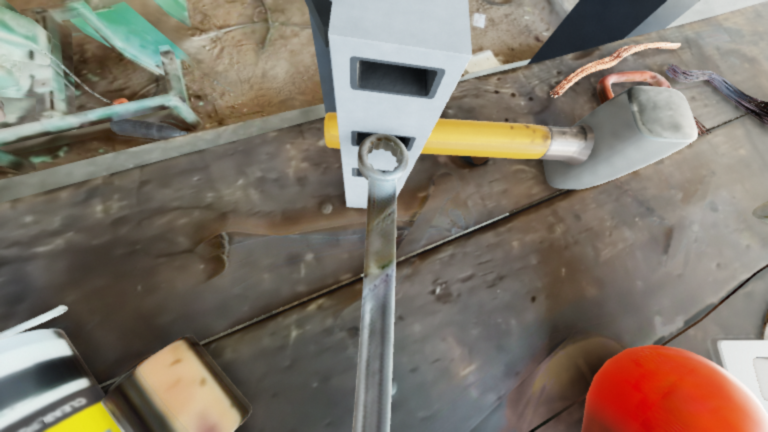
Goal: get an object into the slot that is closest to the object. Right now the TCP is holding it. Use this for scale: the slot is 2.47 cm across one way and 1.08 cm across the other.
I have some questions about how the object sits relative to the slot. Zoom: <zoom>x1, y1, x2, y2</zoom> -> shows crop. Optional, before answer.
<zoom>240, 70, 480, 310</zoom>
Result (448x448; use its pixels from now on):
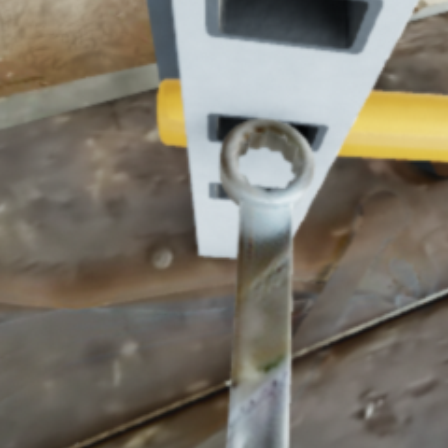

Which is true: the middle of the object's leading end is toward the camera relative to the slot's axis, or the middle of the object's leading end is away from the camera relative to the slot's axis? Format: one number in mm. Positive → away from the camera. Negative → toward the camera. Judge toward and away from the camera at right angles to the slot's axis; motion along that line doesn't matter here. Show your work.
Leading end at [267, 126], slot at [266, 133]
Gap along the axis ≈ 0.3 mm
Pushed straight in, it lands at [267, 125]
Its miss has a component of 8.1 px toward the camera
Scale that way ≈ 2.29 px/mm
Offset = 8.1 / 2.29 = 3.5 mm
Answer: -3.5

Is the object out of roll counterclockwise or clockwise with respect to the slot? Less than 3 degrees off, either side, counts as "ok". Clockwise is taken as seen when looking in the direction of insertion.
ok
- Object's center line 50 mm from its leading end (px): [255, 332]
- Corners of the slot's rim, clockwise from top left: [217, 116], [319, 126], [310, 149], [216, 140]
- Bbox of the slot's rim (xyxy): [216, 116, 319, 149]
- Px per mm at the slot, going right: 4.0
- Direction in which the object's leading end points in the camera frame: [0.05, -0.96, 0.28]
